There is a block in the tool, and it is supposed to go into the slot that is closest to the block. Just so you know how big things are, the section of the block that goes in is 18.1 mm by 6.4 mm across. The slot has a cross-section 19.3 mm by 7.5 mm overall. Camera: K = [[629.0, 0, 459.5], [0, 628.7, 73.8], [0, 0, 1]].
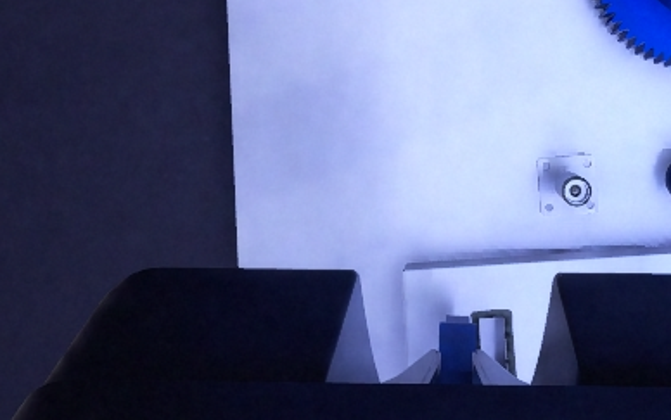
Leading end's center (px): (456,350)
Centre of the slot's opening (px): (493,351)
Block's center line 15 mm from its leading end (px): (456,373)
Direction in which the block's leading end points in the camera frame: [0.00, 0.06, 1.00]
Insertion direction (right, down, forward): [0.01, 0.06, 1.00]
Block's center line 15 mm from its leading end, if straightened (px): (455,373)
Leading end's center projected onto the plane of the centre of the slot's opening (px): (457,334)
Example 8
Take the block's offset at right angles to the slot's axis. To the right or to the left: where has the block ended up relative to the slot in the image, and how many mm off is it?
To the left, 10 mm
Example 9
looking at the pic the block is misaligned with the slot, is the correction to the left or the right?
to the right
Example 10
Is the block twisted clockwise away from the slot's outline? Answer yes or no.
Yes
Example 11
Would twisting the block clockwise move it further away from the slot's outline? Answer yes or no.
Yes
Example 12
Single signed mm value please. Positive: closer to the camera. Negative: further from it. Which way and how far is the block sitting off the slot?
5
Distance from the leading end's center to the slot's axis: 1.2 cm
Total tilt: 1 degree
